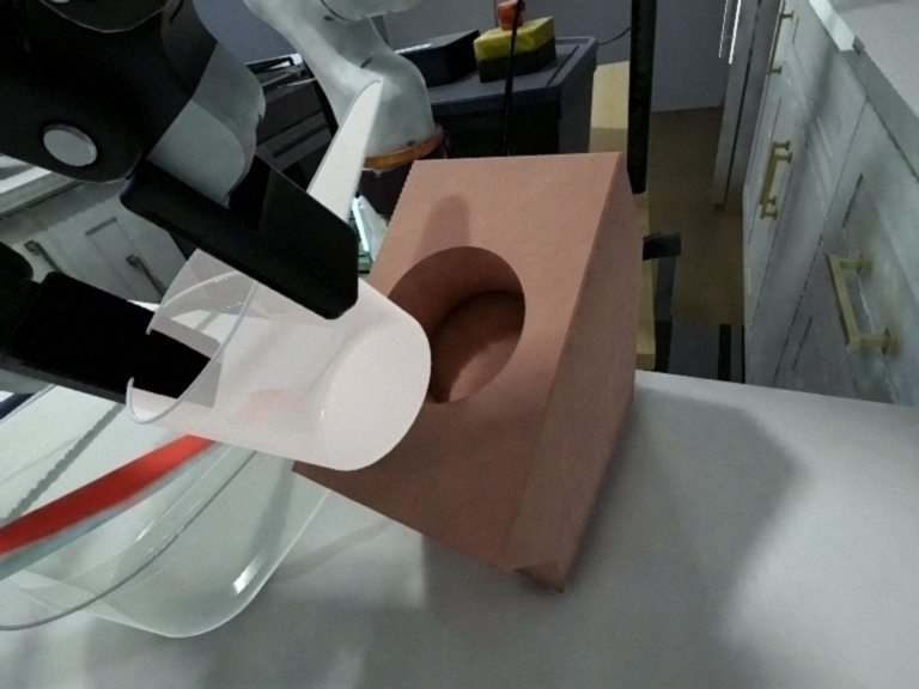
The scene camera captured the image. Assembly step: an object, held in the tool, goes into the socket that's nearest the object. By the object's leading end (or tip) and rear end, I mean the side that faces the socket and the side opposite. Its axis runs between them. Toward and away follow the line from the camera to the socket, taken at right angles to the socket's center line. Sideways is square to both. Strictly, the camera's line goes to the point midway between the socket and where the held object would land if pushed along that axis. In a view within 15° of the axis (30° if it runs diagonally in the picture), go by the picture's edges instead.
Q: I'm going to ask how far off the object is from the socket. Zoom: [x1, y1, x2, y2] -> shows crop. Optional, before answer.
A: [230, 159, 760, 689]
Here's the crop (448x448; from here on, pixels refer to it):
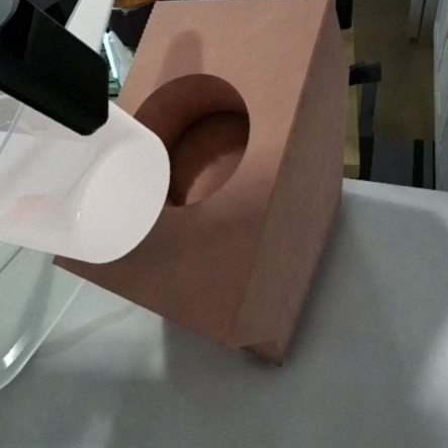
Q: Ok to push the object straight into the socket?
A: Not yet. Swing the object's rear end 13 degrees nearer to the camera, pivoting on its leading end. Move the object 26.1 mm toward the top of the picture and 4.1 mm nearer to the camera. Then slide it straight in.
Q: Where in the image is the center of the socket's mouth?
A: [181, 136]
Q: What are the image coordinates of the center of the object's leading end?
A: [121, 195]
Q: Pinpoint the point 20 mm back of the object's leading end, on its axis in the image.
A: [69, 170]
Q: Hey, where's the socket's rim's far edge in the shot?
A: [135, 113]
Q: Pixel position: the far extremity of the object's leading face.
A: [92, 172]
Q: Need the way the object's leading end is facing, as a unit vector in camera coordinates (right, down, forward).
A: [0.60, 0.41, 0.68]
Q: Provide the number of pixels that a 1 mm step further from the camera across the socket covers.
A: 2.5
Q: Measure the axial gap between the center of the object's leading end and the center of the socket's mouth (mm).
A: 6.3
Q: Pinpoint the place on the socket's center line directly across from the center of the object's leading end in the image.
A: [172, 129]
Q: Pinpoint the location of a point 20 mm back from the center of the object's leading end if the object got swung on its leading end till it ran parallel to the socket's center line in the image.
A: [77, 176]
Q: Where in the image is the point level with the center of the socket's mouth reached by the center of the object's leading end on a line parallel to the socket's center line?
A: [132, 199]
